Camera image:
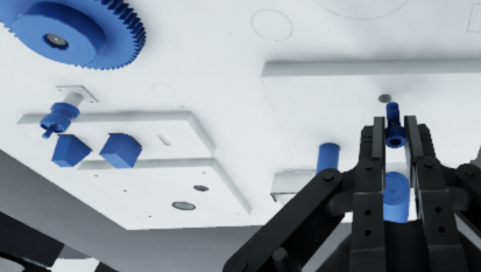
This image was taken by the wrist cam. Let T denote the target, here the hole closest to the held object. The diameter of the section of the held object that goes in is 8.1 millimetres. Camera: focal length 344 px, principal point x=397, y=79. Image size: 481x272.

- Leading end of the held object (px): x=392, y=105
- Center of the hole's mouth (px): x=385, y=98
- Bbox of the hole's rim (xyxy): [378, 94, 391, 103]
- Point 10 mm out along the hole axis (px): x=385, y=111
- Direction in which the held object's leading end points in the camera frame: [-0.08, -0.69, 0.72]
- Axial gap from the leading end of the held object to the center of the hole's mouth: 7.5 mm
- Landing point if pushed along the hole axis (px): x=391, y=96
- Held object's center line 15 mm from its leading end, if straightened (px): x=392, y=125
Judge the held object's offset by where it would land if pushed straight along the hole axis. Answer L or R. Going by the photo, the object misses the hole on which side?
R
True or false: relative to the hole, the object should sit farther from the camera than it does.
True
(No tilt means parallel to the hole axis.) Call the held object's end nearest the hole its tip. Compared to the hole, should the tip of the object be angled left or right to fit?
Right.
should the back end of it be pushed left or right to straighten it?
left
